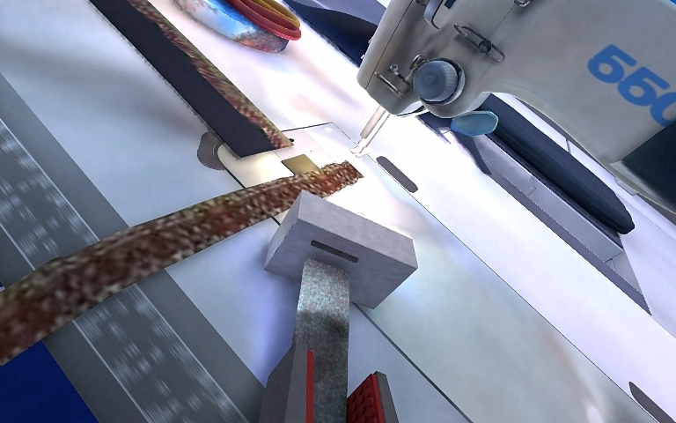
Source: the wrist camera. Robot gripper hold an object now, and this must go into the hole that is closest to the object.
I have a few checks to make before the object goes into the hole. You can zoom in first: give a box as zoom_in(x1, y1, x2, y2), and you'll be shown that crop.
zoom_in(170, 113, 480, 423)
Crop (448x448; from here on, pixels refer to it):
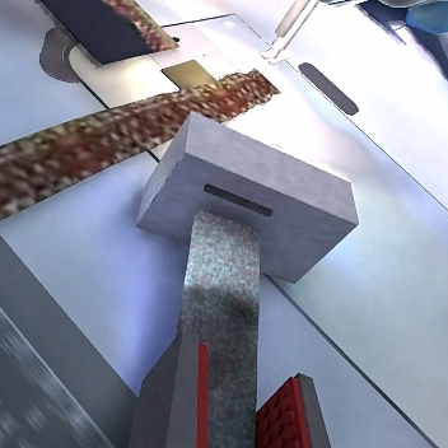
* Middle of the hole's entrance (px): (238, 200)
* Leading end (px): (228, 219)
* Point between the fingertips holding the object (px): (228, 390)
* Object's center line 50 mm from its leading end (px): (216, 352)
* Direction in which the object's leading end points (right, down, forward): [0.05, -0.67, 0.74]
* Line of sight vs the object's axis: 51 degrees
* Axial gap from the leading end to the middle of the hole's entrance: 5 mm
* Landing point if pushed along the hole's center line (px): (228, 210)
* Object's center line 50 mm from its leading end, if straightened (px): (222, 349)

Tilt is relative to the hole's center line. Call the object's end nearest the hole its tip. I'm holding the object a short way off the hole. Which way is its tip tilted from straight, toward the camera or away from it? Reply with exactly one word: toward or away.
toward

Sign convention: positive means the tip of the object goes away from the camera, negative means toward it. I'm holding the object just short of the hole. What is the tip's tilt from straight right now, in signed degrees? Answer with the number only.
-2

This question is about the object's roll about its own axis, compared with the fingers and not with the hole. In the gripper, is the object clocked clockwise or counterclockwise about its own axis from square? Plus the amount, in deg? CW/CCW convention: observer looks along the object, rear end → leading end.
Counterclockwise, 6 degrees

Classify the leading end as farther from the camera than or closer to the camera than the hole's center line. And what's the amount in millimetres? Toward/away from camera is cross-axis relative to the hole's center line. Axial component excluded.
Farther, 5 mm

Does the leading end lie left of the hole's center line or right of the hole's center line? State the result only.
Left
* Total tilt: 3 degrees
